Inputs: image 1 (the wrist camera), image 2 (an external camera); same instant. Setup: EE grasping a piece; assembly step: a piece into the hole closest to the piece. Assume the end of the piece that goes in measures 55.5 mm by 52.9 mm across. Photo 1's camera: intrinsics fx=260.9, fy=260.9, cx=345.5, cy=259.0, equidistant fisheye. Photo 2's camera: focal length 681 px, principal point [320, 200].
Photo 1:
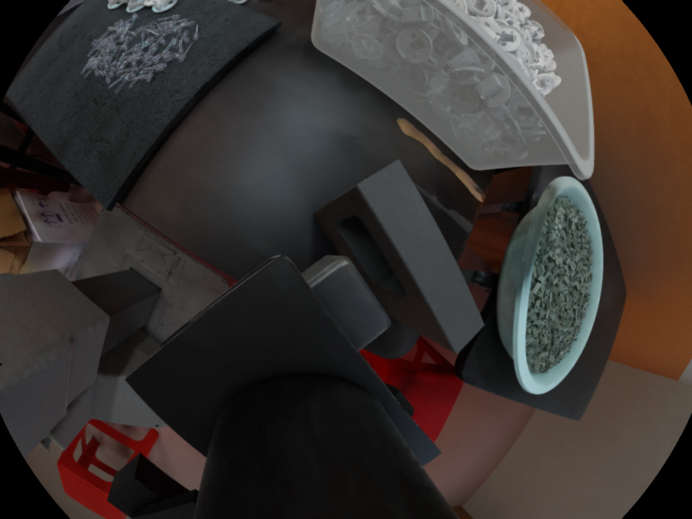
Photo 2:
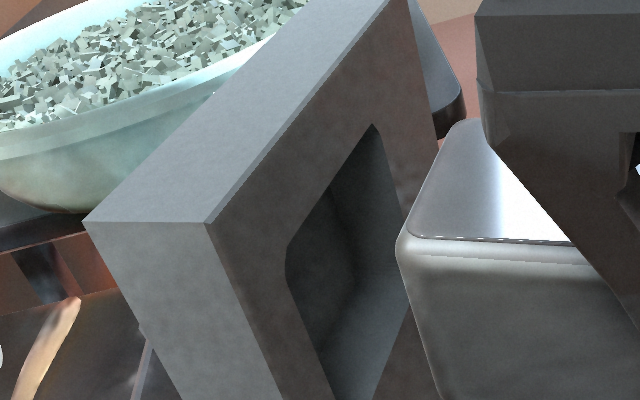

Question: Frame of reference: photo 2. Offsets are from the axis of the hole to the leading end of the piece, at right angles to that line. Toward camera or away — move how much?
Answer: 15.5 mm toward the camera.
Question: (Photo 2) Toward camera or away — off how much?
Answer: 15.5 mm away from the camera.
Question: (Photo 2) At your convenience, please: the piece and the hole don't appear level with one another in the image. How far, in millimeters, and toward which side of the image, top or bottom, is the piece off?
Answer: Toward the top, 4.2 mm
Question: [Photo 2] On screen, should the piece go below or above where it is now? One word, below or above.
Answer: below
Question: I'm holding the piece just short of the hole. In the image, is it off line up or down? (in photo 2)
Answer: up
